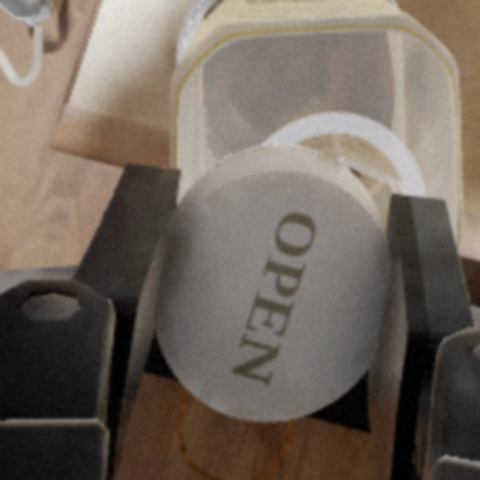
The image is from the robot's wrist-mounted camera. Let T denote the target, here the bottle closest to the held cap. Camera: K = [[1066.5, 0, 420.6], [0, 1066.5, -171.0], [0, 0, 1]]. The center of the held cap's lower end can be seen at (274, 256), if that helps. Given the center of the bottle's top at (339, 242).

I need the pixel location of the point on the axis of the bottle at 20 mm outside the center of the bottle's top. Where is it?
(351, 286)
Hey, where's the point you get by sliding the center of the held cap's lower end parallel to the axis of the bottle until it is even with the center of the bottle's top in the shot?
(273, 233)
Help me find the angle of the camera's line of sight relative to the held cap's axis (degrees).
13
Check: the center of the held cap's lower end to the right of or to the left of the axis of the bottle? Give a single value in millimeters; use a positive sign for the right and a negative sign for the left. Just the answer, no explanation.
-9.6
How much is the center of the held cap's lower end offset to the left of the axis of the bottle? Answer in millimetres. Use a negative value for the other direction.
+9.6
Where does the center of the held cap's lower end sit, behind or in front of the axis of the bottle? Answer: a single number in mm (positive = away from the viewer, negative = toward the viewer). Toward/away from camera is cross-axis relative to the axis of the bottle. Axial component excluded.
-3.4
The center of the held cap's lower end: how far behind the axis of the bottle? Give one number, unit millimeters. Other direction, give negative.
-3.4
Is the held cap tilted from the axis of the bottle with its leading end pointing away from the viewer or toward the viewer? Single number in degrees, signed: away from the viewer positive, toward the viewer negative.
+4
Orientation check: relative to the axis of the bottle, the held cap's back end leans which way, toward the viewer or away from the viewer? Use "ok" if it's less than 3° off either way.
Toward
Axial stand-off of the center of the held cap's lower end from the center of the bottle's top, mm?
11.5 mm
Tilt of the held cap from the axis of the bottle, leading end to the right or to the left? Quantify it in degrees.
1° right
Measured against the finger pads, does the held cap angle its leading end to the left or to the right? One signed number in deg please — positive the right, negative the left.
0
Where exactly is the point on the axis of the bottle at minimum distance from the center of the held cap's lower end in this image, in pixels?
(345, 266)
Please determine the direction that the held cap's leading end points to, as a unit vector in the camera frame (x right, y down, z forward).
[-0.13, 0.15, 0.98]
